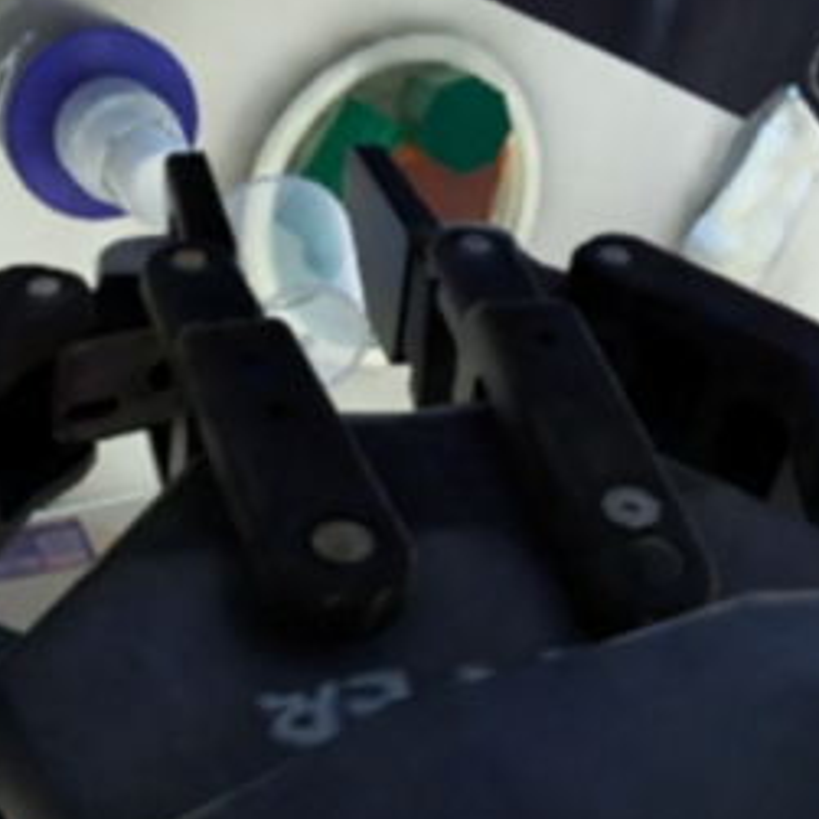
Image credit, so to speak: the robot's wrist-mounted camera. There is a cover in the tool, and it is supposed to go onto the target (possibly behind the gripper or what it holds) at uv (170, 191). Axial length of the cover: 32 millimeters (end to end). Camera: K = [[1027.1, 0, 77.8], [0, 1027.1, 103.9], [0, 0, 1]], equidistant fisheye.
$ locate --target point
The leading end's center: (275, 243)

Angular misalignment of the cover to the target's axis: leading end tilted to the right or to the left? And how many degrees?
15° right
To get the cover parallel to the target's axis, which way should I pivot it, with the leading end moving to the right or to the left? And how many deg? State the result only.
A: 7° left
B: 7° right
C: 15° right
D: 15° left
D
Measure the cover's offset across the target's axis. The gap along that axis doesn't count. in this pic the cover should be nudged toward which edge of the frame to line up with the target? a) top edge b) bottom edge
b
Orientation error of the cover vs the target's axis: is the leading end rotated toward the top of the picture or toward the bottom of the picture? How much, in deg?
5° up
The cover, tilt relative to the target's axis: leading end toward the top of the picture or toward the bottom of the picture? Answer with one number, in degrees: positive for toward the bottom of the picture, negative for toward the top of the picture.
-5
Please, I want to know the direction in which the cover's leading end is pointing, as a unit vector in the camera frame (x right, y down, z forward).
[0.03, -0.33, 0.94]
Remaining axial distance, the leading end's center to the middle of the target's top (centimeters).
3.98 cm
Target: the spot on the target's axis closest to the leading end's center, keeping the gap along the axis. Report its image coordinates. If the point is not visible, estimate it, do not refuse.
(244, 264)
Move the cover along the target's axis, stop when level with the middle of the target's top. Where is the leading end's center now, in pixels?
(196, 174)
